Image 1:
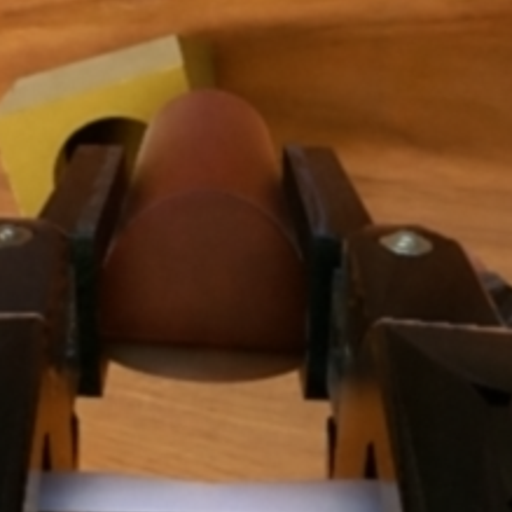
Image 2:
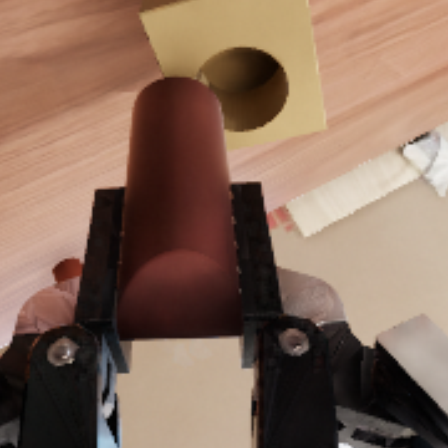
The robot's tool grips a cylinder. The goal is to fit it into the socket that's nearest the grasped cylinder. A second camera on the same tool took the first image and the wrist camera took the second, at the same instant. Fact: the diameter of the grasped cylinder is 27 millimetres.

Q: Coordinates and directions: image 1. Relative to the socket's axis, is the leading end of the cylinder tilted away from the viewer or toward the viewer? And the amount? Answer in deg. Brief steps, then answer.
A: If it were straight, the cylinder would be seen about 18° from end-on
It's seen about 16° from end-on
Its tail end leans 18 - 16 = 2° toward the viewer, so its leading end points away from the viewer
=> 2° away

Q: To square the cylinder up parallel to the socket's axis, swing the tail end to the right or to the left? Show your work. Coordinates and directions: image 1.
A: Leading end at [206, 152]
50 mm back along its center line: [205, 249]
If it were straight, that would be at [233, 253]
The difference has a component of 28.5 px to the left
At about 6.83 px/mm, that's 28.5 / 6.83 = 4.2 mm
Its tail end leans asin(4.2 / 50) = 5° that way, so its leading end points to the right
=> Right

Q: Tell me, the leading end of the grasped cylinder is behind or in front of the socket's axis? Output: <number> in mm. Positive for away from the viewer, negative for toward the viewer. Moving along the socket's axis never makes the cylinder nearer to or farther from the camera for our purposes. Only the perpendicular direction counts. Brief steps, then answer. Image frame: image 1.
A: Image 1: leading end at [206, 152], socket at [118, 179]
Image 2: leading end at [177, 116], socket at [240, 92]
Let g be the gap along the axis, d the offset away from image 1's camera, and s the offset to the right in image 1
s ≈ 19.2 mm
In image 1 it looks -7.7 mm out along the axis: 0.33 g + 0.93 d - 0.17 s = -7.7
In image 2 it looks 5.8 mm out along the axis: 0.52 g - 0.86 d = 5.8
Solving: g = 2.1 mm, d = -5.5 mm
=> -5.5
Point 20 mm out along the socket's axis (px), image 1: [114, 214]
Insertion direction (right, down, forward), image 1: [-0.04, -0.36, 0.93]
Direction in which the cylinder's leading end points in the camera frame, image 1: [0.05, -0.35, 0.94]
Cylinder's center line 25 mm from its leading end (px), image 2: [178, 170]
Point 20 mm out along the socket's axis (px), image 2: [241, 133]
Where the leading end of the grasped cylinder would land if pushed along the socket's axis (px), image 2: [177, 112]
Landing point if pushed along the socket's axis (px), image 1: [206, 149]
